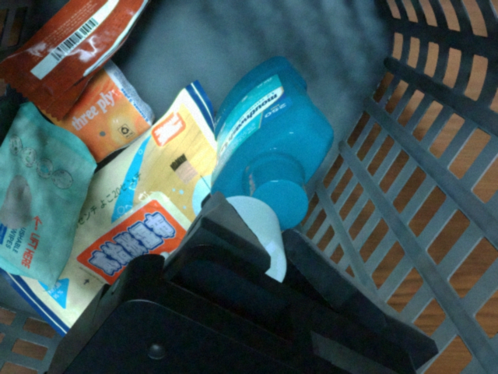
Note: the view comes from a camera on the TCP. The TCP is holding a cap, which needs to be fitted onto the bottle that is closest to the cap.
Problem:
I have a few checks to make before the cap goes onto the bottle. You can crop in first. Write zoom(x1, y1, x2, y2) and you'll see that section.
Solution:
zoom(100, 80, 370, 350)
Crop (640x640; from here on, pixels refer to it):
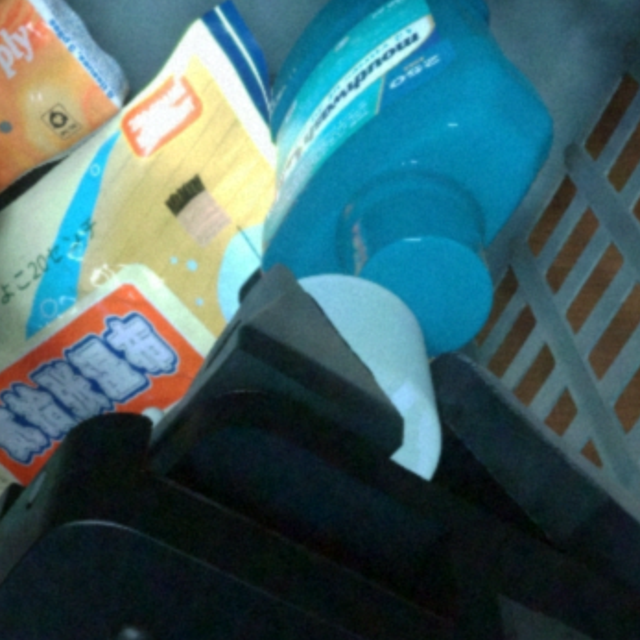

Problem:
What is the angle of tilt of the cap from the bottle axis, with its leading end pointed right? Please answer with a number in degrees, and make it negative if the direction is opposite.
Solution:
+1

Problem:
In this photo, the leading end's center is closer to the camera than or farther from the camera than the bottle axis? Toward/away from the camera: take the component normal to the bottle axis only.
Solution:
Farther

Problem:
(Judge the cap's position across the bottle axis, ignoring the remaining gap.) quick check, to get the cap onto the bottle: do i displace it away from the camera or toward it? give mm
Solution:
toward the camera, 2 mm

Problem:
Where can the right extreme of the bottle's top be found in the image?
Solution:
(494, 292)

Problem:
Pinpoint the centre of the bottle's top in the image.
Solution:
(423, 301)

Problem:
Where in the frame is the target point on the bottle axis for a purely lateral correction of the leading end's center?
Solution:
(429, 331)

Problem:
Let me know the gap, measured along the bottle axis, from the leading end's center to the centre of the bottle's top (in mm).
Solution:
11

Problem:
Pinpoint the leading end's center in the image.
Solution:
(330, 352)

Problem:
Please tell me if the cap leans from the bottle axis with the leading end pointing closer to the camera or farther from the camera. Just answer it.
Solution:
Closer

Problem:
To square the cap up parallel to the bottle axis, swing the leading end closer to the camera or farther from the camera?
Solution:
Farther

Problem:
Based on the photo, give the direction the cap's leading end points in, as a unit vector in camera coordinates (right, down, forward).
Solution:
[-0.04, -0.51, 0.86]

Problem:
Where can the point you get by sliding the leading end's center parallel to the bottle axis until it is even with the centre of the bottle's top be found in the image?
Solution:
(328, 322)

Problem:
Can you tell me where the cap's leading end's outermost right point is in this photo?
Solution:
(424, 341)
